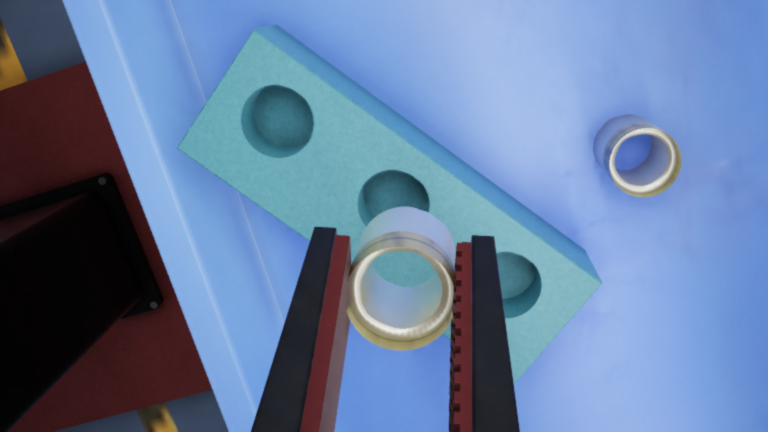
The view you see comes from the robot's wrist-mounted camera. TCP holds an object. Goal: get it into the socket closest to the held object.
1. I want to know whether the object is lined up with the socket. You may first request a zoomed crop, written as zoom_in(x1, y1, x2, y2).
zoom_in(260, 60, 530, 330)
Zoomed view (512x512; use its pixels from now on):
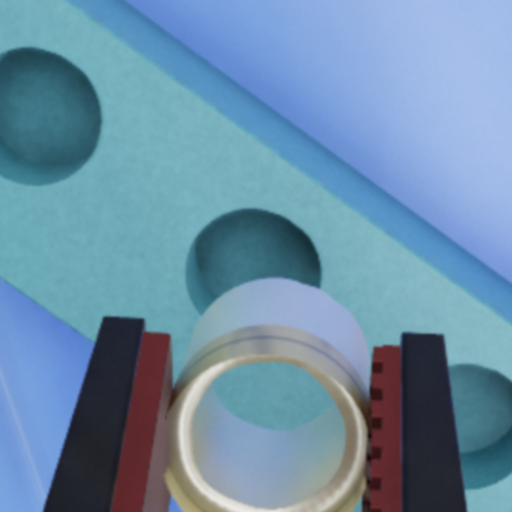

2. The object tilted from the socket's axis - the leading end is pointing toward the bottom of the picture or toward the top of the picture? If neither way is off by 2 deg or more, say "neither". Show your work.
Leading end at (278, 364)
30 mm back along its center line: (265, 454)
If it were straight, that would be at (264, 451)
The difference has a component of 3.2 px toward the bottom of the picture
At about 8.6 px/mm, that's 3.2 / 8.6 = 0.4 mm
Its tail end leans asin(0.4 / 30) = 1° that way, so its leading end points toward the top of the picture
So: neither

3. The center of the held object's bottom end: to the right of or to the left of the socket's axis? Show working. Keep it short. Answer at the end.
Leading end at (278, 364), socket at (253, 275)
Gap along the axis ≈ 70.8 mm
Pushed straight in, it lands at (298, 235)
Its miss has a component of 44.7 px to the right
Scale that way ≈ 5.75 px/mm
Offset = 44.7 / 5.75 = 7.8 mm
So: right

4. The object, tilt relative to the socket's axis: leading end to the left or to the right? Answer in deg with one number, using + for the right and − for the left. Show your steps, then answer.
Leading end at (278, 364)
30 mm back along its center line: (265, 454)
If it were straight, that would be at (264, 451)
The difference has a component of 0.7 px to the right
At about 9.2 px/mm, that's 0.7 / 9.2 = 0.1 mm
Its tail end leans asin(0.1 / 30) = 0° that way
So: 0

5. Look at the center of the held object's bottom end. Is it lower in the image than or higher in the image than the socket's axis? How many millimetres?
7.2 mm higher

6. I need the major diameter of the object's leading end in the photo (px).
182

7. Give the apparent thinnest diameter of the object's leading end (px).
170

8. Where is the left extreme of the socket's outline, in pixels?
(184, 273)

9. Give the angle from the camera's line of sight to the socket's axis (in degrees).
15

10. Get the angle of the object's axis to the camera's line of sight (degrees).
19

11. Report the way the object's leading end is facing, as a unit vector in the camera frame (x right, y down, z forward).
[0.07, -0.28, 0.96]

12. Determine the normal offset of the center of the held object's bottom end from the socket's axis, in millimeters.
10.6
